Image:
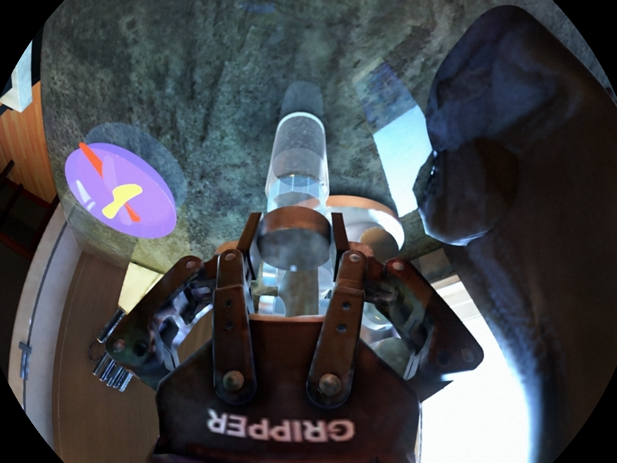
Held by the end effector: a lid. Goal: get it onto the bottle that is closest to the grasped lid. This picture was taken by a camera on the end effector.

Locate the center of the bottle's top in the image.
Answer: [296, 209]
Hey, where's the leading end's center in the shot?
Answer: [295, 230]
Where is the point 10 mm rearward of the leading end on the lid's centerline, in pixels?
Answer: [294, 244]
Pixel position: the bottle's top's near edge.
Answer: [297, 190]
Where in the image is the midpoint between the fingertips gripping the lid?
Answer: [295, 225]
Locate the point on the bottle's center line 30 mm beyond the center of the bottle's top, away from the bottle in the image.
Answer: [293, 252]
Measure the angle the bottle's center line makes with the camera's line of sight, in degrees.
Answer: 52.1
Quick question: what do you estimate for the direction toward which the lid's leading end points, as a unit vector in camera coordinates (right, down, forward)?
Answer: [0.00, -0.78, 0.63]
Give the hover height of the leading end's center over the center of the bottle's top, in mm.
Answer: 15.3
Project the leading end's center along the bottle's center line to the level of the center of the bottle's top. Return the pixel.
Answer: [296, 210]
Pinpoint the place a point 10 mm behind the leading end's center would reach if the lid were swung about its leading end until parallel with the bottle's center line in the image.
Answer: [294, 245]
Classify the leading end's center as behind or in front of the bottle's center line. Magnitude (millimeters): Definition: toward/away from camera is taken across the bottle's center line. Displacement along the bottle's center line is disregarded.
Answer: 0.4 mm behind
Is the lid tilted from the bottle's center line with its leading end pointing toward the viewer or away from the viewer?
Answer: Away
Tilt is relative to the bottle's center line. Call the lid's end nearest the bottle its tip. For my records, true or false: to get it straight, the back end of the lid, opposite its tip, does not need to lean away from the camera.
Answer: False
